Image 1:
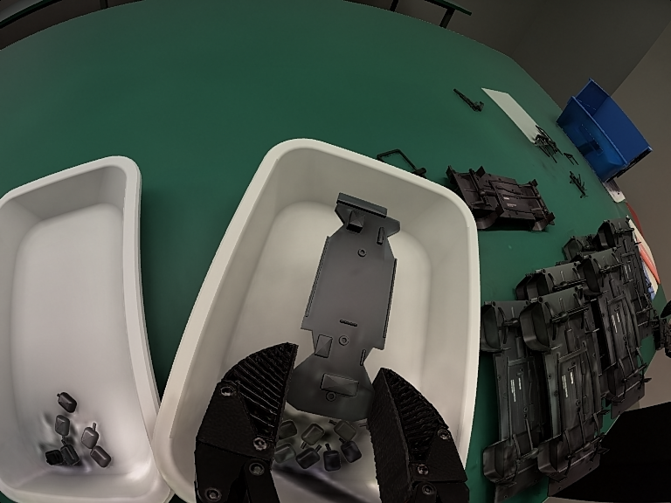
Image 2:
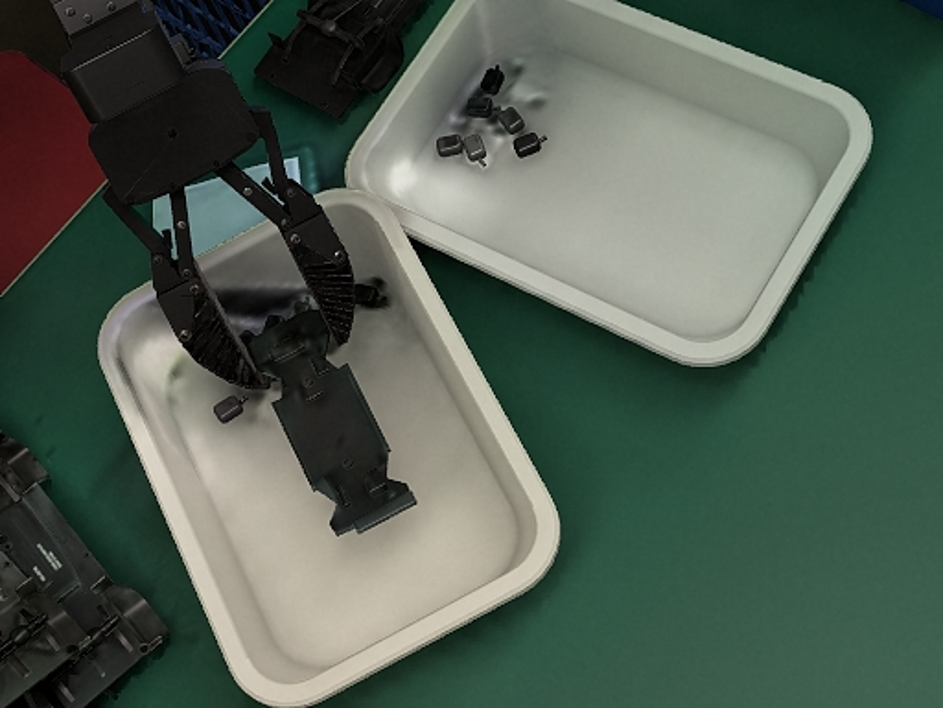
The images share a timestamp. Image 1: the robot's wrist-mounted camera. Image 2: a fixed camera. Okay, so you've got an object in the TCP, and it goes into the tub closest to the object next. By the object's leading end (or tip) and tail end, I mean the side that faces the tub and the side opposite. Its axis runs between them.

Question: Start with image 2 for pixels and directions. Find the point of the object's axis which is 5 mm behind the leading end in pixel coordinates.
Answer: [326, 418]
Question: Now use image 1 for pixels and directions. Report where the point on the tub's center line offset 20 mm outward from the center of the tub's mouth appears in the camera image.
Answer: [370, 305]
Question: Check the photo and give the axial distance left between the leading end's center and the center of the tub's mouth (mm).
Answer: 8.9 mm
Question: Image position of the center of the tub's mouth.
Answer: [358, 314]
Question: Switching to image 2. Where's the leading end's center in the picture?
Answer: [328, 422]
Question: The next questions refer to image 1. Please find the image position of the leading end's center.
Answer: [351, 298]
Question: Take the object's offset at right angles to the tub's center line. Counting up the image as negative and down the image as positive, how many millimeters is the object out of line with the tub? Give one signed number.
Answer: -7.2 mm
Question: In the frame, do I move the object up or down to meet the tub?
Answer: down
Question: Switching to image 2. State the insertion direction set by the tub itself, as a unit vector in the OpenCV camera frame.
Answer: [0.19, 0.42, 0.89]
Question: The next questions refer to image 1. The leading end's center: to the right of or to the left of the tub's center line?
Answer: Left
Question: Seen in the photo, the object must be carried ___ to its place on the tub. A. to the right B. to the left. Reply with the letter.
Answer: A
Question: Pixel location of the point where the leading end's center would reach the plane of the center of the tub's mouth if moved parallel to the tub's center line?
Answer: [347, 302]
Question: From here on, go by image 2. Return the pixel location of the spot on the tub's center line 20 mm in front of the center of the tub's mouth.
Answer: [304, 413]
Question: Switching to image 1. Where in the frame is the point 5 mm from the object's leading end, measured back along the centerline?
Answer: [353, 295]
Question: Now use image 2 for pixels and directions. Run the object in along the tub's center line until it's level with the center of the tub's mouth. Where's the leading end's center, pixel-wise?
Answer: [333, 428]
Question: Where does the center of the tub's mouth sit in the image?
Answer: [315, 428]
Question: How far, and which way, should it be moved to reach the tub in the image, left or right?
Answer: 10.0 mm left
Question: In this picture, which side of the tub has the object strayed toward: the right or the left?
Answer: It has strayed toward the right.
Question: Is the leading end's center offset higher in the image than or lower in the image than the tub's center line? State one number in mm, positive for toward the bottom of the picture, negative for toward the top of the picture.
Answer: 1.2
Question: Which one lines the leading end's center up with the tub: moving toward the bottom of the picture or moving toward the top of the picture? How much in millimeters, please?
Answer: Up, 1.2 mm
